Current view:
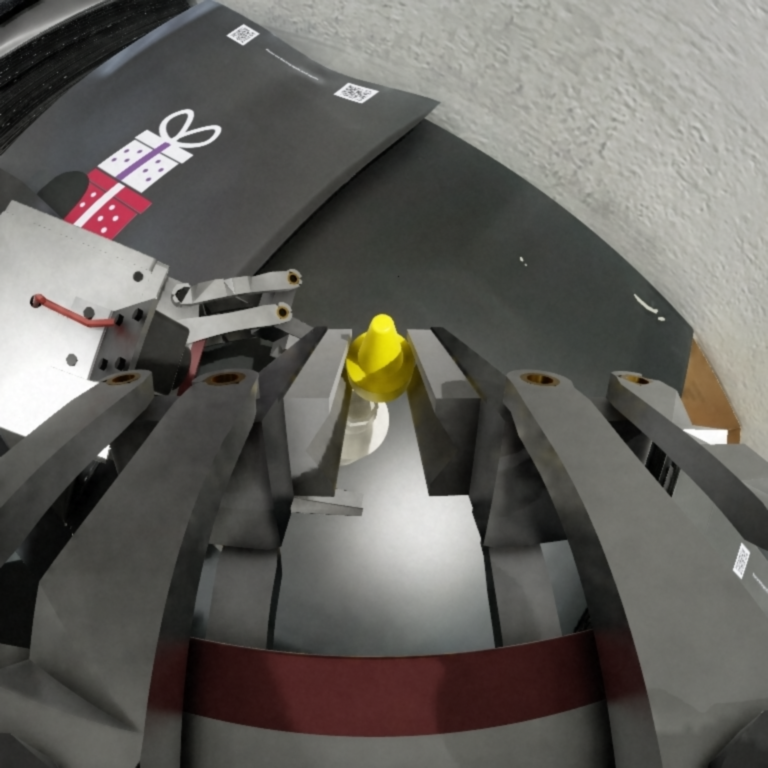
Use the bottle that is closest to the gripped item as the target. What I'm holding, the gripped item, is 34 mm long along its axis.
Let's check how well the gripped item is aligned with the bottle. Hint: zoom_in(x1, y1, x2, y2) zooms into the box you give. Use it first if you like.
zoom_in(290, 300, 470, 480)
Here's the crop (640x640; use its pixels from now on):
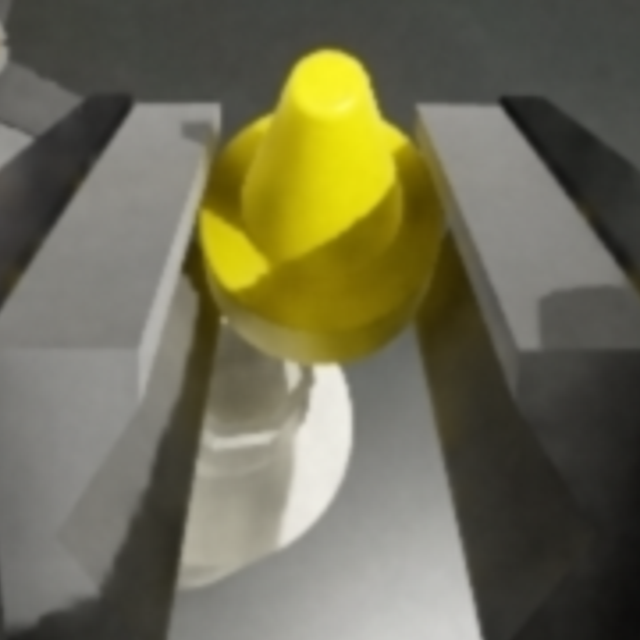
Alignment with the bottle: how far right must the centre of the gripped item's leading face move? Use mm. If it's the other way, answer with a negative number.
-5.6
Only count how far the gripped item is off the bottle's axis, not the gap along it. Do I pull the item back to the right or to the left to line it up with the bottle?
left
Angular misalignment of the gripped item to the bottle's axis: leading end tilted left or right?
Right
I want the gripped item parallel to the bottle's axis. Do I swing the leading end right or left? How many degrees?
Left, 8°
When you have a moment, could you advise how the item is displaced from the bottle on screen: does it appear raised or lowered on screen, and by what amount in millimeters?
Raised, 6.6 mm
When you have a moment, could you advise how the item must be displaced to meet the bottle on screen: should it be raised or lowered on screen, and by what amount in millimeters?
Lowered, 6.6 mm
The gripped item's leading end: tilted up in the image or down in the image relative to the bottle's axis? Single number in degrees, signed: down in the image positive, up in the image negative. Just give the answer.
5
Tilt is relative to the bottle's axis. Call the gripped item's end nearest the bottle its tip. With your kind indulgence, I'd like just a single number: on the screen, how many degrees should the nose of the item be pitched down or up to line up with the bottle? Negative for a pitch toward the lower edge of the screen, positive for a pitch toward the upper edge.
+5°
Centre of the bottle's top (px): (238, 361)
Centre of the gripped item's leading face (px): (318, 259)
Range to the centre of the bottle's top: 13.1 cm
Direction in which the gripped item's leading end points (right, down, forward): [-0.03, 0.32, 0.95]
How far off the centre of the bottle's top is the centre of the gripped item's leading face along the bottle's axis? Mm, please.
Can't tell exactly when looking along the axis: roughly 2 to 16 mm. A side view would settle it.
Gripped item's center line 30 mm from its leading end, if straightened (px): (389, 142)
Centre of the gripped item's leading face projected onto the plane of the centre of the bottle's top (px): (296, 297)
